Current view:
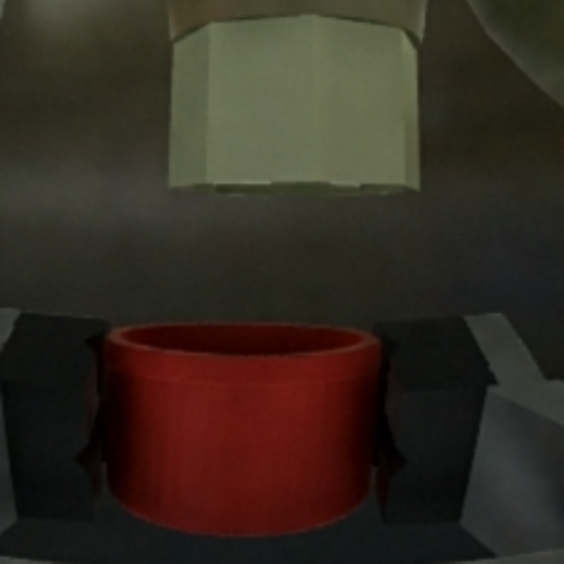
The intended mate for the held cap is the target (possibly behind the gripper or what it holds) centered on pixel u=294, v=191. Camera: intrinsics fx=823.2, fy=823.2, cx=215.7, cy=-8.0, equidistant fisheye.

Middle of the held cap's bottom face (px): (242, 337)
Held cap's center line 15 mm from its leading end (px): (239, 464)
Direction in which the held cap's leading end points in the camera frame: [0.02, -0.96, 0.29]
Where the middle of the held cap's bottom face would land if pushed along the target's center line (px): (245, 196)
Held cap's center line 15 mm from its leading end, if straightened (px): (238, 465)
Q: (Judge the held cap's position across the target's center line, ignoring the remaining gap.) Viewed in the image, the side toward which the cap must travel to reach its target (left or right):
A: Right
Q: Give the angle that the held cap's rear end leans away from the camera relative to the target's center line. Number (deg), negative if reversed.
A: 1
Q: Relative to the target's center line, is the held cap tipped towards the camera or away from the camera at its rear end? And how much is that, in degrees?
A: Away, 1°
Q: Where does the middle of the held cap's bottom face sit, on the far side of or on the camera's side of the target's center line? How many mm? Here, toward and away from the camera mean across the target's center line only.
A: Hard to tell from this view: probably between 5 mm to the far side and 20 mm to the far side. A closer look or another angle would help.
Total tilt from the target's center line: 1°
